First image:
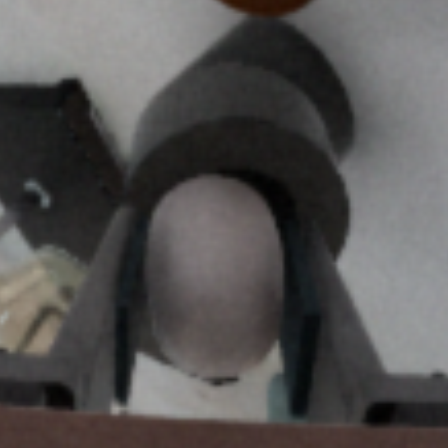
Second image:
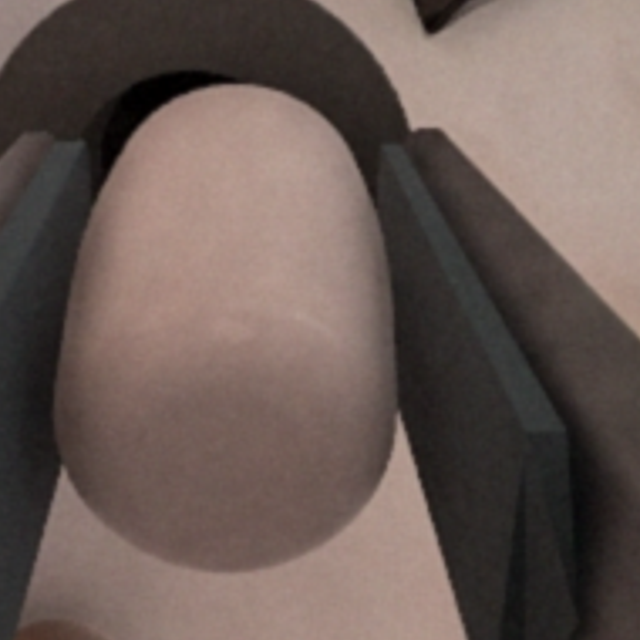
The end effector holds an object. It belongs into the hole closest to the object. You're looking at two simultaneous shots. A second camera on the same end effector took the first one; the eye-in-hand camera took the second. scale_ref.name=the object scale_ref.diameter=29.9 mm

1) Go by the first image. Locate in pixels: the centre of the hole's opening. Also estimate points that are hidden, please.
(235, 226)

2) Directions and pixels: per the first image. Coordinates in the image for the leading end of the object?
(212, 234)

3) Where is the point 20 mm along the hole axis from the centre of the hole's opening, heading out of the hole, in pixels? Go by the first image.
(239, 275)

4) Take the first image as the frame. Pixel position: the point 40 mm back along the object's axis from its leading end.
(217, 324)

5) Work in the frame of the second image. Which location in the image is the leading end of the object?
(236, 205)

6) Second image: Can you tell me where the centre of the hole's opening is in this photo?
(191, 195)

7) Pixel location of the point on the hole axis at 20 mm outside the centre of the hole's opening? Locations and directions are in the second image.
(175, 244)

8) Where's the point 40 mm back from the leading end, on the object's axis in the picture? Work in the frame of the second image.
(224, 425)

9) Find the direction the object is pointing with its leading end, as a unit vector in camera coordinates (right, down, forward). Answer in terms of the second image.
[0.02, -0.30, 0.95]

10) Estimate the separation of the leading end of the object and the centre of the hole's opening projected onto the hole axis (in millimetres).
4 mm

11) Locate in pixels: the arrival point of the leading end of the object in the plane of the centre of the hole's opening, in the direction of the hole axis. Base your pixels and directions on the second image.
(237, 196)

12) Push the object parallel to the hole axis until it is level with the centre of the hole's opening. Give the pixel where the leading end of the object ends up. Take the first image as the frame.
(212, 224)

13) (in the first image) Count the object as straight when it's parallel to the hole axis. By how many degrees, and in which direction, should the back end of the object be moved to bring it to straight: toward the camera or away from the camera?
8°, away from the camera

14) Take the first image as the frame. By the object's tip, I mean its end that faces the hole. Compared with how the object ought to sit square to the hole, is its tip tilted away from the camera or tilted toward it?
Away from the camera

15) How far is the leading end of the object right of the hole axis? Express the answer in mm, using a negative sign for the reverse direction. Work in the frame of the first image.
-6

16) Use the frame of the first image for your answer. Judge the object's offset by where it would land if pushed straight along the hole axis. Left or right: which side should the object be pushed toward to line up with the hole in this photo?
right
